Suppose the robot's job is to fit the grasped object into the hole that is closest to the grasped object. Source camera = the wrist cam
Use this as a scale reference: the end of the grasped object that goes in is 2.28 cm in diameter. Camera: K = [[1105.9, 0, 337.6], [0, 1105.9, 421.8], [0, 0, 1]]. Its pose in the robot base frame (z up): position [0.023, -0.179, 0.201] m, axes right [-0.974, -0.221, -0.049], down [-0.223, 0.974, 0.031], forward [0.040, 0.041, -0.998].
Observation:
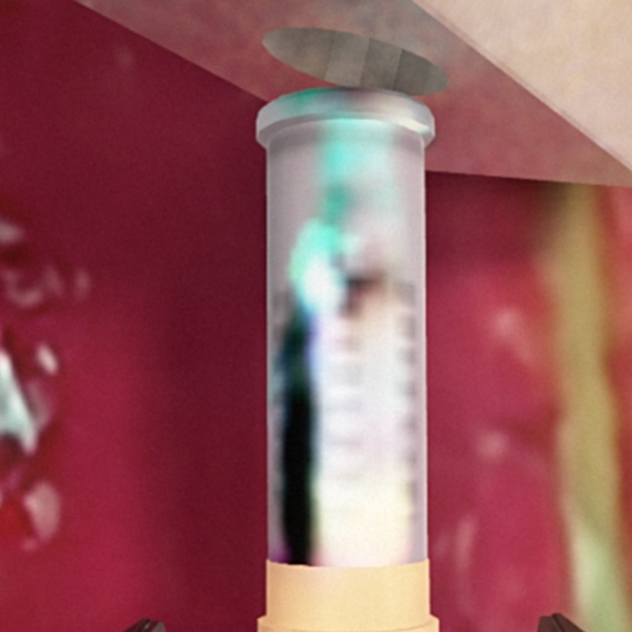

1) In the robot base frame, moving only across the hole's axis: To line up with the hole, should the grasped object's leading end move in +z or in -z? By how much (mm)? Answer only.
+z, 5.7 mm
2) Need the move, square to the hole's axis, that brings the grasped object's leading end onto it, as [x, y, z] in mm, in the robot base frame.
[-0.5, 0.0, 5.7]
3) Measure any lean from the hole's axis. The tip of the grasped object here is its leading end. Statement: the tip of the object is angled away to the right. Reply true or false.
false
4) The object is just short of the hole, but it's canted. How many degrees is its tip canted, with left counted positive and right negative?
+13°
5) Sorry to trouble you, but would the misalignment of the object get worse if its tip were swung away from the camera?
Yes
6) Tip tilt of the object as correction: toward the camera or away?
As correction, the tip should be tilted 5° toward the camera.
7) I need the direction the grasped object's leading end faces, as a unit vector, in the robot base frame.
[0.23, -0.97, -0.06]
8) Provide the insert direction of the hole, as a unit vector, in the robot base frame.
[0.00, -1.00, 0.00]
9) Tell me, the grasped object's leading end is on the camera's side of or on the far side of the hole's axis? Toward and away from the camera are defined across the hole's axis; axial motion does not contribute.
Far side
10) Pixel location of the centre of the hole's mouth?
(355, 63)
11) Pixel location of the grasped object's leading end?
(345, 113)
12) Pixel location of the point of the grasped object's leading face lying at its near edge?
(349, 83)
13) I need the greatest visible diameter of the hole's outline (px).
192 px
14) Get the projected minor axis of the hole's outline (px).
53 px
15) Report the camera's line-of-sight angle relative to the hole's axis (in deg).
75°
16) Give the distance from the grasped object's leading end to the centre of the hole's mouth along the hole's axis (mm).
5.0 mm
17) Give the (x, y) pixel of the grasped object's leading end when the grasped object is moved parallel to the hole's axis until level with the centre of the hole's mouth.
(353, 75)
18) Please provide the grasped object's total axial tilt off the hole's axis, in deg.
14°
